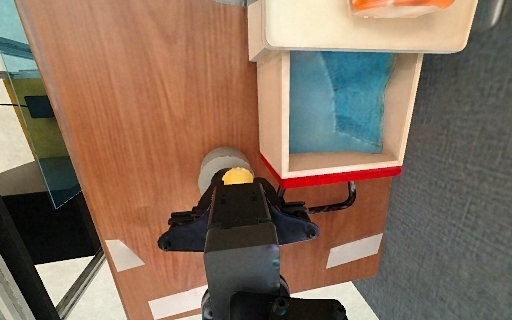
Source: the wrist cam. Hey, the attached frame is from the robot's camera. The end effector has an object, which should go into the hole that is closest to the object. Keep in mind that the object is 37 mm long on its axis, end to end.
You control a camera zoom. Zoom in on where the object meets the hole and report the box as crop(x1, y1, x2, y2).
crop(190, 130, 290, 230)
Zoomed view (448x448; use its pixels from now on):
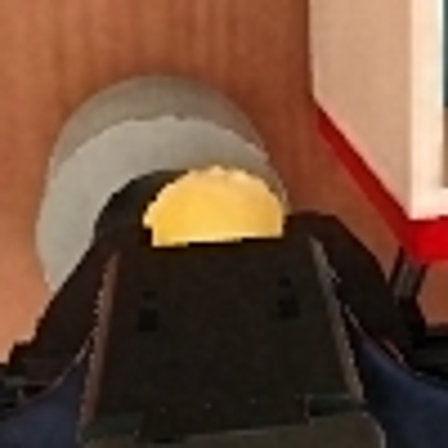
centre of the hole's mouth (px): [167, 236]
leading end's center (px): [213, 227]
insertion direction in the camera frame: [-0.18, -0.30, 0.94]
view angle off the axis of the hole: 24 degrees
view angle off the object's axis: 27 degrees
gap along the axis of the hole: 2 mm
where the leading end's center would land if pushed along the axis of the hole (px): [212, 223]
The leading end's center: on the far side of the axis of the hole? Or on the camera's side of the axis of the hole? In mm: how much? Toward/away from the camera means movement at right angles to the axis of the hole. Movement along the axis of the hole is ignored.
camera's side, 1 mm
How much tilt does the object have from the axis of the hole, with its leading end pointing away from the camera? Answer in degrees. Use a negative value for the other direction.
-4
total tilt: 5 degrees
